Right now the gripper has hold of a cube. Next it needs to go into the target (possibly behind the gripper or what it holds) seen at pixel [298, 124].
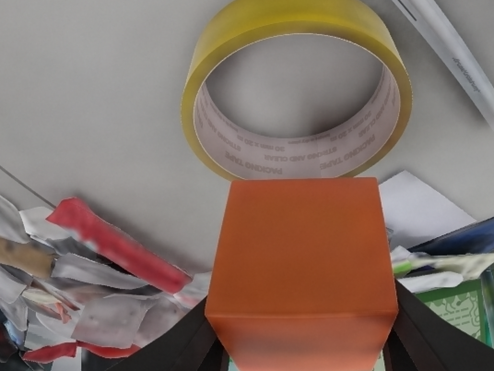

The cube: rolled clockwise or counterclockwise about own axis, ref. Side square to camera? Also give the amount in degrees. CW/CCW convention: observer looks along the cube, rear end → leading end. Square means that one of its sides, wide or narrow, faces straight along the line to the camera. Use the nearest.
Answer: counterclockwise, 0.7°
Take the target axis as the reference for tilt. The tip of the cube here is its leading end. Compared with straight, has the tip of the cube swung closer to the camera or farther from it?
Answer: farther
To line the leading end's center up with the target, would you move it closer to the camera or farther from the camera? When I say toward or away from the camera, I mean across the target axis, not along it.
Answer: closer
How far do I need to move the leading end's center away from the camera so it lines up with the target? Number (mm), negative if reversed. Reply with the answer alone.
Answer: -25.1
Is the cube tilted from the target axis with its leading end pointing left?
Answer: no
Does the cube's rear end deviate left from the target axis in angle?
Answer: yes
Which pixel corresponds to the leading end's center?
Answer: (305, 226)
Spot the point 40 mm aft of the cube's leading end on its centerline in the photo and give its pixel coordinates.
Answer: (306, 324)
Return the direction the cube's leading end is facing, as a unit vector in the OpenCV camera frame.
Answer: [0.00, -0.66, 0.76]
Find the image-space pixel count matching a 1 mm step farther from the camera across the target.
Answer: 2.0
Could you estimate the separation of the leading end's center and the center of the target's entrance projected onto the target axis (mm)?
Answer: 28.6 mm
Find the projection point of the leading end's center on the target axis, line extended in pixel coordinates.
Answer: (304, 186)
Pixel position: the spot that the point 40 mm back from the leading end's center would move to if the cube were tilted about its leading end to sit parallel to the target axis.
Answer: (314, 330)
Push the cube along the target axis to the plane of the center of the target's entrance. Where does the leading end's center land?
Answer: (300, 167)
